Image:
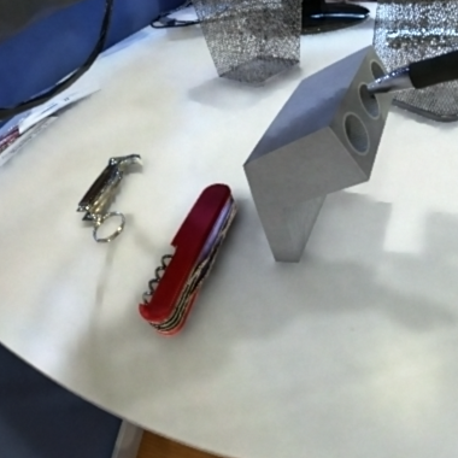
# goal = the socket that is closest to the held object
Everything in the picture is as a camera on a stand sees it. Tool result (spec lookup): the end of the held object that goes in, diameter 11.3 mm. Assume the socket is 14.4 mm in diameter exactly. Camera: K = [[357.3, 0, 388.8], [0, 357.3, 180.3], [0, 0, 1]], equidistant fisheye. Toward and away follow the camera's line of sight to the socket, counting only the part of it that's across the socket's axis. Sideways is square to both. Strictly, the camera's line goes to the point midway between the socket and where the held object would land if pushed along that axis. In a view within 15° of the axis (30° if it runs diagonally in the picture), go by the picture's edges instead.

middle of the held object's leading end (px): (369, 89)

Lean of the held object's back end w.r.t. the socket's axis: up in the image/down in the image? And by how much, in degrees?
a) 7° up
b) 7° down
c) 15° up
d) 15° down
b

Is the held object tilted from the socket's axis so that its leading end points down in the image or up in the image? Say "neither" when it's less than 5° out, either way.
up
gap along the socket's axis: 0.08 cm
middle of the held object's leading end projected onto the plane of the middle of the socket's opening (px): (367, 90)
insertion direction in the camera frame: [-0.86, 0.26, 0.43]
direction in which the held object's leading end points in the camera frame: [-0.91, 0.17, 0.38]
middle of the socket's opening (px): (369, 100)

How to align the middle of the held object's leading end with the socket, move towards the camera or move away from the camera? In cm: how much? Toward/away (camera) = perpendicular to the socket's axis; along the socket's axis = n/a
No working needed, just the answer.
towards, 0.27 cm
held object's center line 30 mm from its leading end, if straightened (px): (435, 61)
